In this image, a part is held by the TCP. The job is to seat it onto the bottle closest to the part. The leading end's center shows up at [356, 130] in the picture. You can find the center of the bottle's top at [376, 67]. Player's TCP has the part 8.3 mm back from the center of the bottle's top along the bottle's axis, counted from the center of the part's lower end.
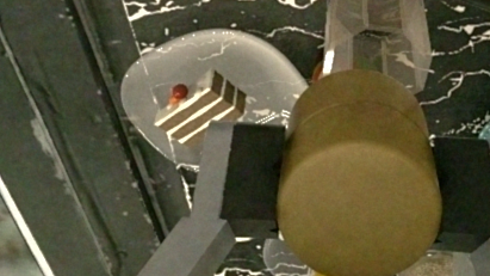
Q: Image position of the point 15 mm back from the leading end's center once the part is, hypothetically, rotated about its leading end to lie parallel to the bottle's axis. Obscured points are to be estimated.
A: [356, 190]
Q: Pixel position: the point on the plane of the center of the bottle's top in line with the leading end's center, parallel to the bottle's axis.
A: [356, 102]
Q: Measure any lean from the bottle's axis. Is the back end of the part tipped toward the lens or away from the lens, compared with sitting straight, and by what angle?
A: Toward the lens, 14°
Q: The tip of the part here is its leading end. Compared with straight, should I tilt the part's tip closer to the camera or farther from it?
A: Closer to the camera.
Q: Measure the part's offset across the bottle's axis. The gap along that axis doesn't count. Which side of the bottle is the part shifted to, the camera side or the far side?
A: The far side, 10.0 mm.
